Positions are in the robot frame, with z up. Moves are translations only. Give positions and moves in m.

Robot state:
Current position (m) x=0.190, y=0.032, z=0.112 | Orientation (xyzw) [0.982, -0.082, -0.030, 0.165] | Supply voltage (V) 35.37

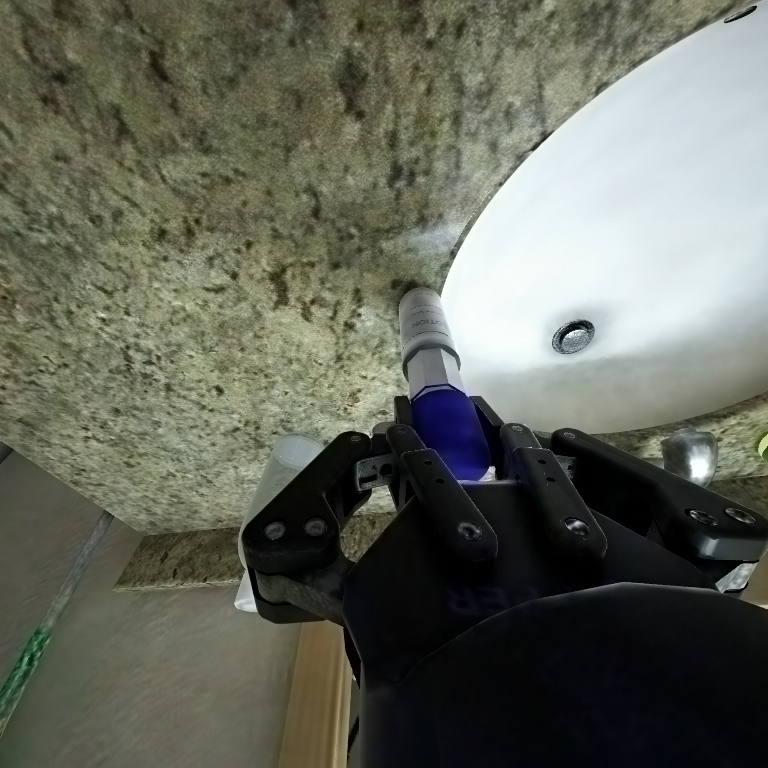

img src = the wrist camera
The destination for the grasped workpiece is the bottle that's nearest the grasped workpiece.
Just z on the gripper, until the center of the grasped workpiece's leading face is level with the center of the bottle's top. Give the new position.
x=0.190, y=0.032, z=0.109
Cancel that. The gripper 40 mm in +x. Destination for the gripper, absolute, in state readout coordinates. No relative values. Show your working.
Now at x=0.190, y=0.032, z=0.112
Move by x=0.040, y=0.000, z=0.000
x: 0.190 + 0.040 = 0.230
y: 0.032 + 0.000 = 0.032
z: 0.112 + 0.000 = 0.112
Final answer: x=0.230, y=0.032, z=0.112
